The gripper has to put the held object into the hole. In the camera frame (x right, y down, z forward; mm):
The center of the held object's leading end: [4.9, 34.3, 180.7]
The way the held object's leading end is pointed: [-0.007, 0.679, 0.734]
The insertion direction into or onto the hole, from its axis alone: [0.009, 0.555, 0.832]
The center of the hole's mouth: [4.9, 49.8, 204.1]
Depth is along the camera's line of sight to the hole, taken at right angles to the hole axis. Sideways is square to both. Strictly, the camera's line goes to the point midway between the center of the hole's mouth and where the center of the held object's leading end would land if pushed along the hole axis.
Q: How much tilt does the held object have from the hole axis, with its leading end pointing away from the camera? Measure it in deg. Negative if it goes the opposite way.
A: -9
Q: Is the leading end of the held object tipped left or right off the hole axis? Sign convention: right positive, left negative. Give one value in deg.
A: -1
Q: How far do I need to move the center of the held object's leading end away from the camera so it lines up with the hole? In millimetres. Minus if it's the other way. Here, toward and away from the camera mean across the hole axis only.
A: 0
